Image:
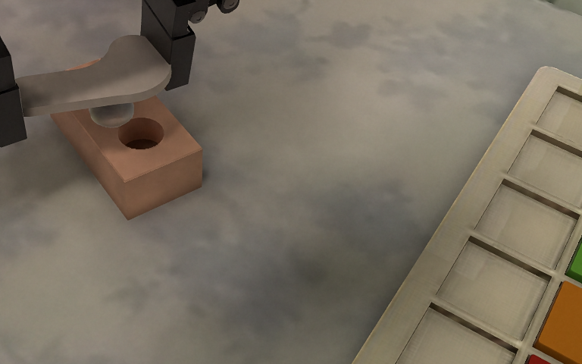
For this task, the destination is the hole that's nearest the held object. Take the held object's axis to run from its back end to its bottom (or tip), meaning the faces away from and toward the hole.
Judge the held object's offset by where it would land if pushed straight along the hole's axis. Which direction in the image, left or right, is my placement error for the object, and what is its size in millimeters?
Left, 8 mm
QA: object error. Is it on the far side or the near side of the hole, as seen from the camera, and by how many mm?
Near side, 6 mm
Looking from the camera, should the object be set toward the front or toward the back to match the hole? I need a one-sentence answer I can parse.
It should be set toward the back.
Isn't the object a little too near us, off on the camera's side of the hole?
Yes
